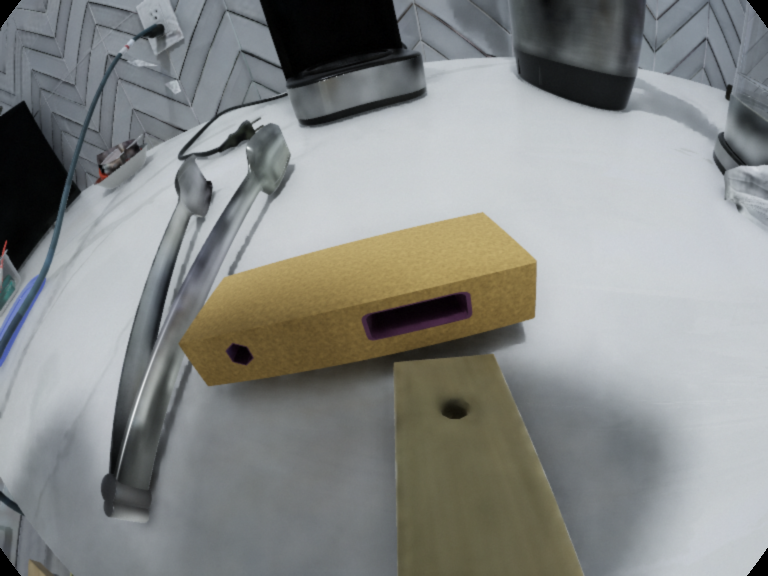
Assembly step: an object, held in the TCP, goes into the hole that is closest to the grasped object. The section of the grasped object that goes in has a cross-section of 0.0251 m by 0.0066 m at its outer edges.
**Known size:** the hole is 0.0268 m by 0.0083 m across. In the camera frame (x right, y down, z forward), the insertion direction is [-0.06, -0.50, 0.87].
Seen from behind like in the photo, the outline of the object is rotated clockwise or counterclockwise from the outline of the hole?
clockwise

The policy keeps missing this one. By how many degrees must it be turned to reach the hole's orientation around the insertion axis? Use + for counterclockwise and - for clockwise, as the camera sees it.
9°

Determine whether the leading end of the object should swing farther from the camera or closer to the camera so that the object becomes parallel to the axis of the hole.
Closer

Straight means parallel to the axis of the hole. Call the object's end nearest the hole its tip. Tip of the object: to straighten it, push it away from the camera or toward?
Toward

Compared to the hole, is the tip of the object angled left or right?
Right.

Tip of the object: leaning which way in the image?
Right

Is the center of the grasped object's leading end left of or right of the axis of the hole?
Right

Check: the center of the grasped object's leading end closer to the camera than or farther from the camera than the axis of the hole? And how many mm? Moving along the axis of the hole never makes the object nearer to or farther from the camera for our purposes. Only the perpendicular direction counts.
Farther, 7.9 mm

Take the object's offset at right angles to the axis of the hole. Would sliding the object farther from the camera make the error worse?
Yes
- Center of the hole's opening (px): (418, 316)
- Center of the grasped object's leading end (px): (444, 366)
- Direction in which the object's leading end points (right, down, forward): [0.04, -0.29, 0.96]
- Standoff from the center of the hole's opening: 12.5 mm
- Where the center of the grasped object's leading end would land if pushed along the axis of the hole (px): (435, 335)
